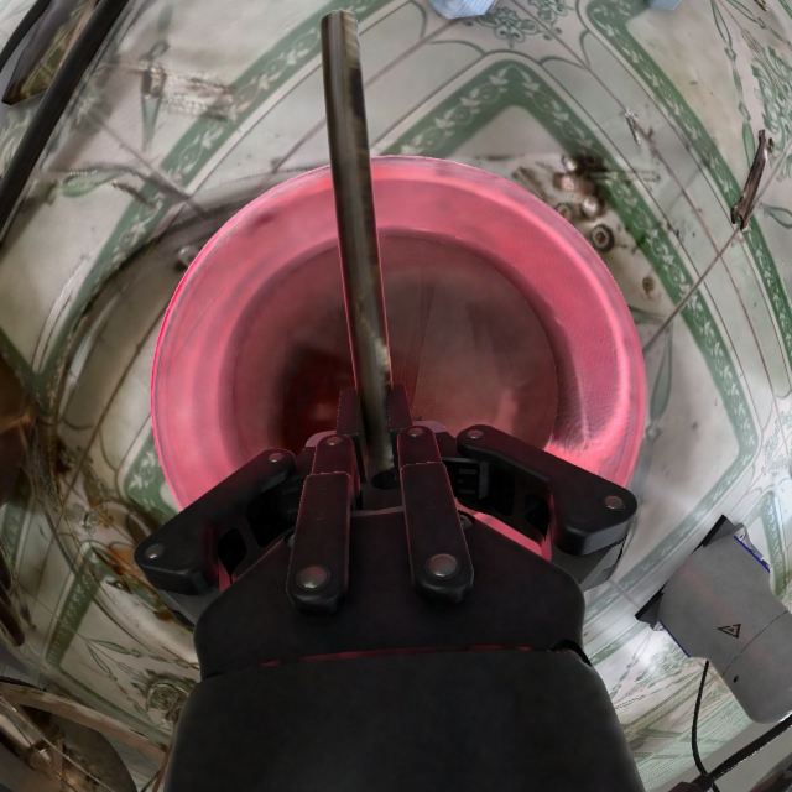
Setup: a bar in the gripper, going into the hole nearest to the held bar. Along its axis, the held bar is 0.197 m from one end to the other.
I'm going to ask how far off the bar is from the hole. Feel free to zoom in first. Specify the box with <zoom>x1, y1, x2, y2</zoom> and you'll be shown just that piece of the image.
<zoom>300, 330, 480, 510</zoom>
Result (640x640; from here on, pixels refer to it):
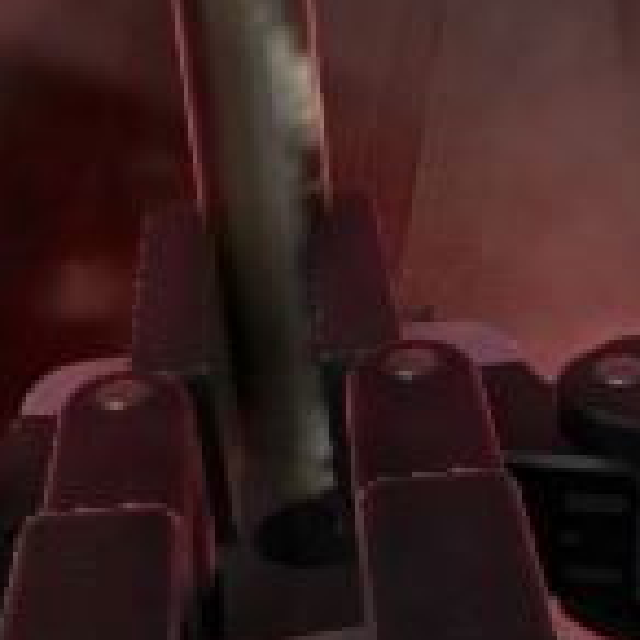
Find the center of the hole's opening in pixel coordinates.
(317, 534)
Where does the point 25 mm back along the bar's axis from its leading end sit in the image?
(277, 305)
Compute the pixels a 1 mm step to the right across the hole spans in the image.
7.9
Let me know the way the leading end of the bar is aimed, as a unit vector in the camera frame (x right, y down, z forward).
[0.09, 0.93, 0.37]
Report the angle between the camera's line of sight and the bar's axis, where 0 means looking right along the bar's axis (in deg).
58.2
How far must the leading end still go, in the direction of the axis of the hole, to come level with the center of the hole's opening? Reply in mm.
6.2 mm
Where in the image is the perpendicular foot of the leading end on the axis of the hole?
(313, 490)
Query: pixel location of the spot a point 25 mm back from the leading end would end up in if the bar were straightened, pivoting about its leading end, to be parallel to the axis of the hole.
(282, 300)
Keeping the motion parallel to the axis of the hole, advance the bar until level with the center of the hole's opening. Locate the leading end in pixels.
(302, 529)
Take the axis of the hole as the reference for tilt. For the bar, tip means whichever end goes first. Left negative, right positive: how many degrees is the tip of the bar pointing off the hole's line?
1.5°
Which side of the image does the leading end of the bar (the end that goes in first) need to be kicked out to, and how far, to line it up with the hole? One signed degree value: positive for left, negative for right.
1.5°
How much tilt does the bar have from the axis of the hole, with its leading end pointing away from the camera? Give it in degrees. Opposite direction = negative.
3.8
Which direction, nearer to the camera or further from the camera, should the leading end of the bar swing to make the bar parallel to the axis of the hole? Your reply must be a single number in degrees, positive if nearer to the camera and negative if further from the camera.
3.8
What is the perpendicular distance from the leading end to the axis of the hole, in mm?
2.4
